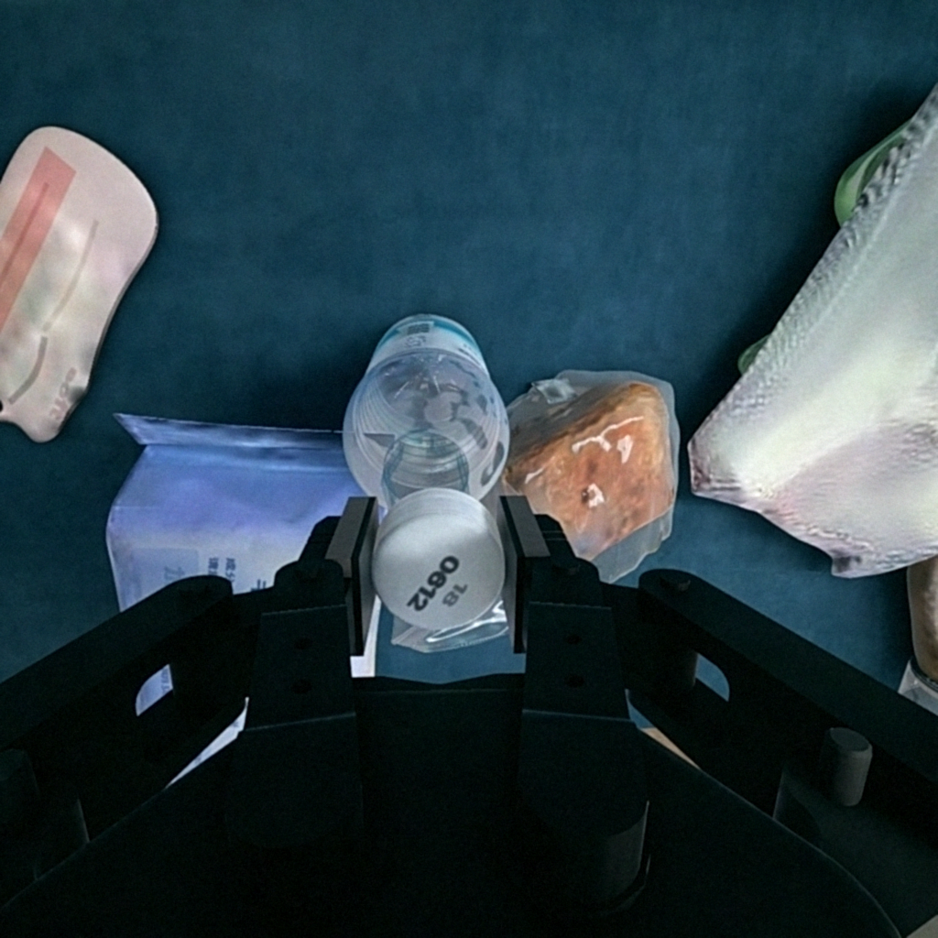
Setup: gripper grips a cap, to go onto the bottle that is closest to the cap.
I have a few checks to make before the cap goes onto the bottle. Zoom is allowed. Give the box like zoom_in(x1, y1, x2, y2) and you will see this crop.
zoom_in(300, 410, 540, 650)
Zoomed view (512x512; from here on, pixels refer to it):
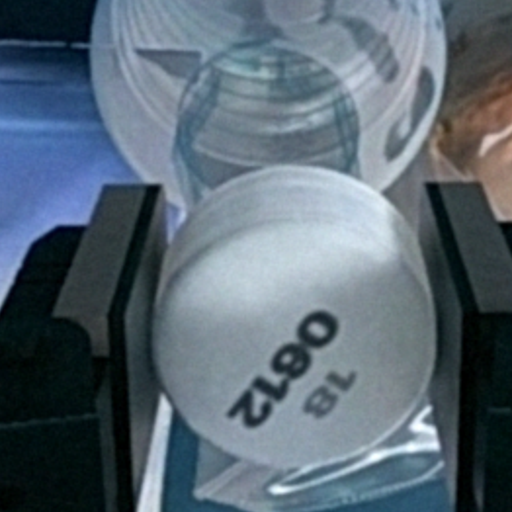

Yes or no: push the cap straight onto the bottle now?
No. Move the cap 3.3 mm to the left and 4.0 mm nearer to the camera. Then guide it straight on.

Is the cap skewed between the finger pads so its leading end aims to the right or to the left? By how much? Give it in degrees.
Left, 0.3°

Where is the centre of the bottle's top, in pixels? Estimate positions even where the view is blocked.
(267, 170)

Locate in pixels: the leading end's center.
(293, 281)

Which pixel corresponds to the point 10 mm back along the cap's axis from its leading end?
(294, 324)

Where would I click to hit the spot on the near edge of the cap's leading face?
(293, 161)

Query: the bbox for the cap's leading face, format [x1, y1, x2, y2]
[162, 161, 423, 394]

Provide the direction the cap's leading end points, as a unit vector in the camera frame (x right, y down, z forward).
[-0.05, -0.36, 0.93]

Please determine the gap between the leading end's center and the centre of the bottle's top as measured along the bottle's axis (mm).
23.4 mm

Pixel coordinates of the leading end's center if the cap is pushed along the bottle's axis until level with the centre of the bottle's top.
(291, 197)
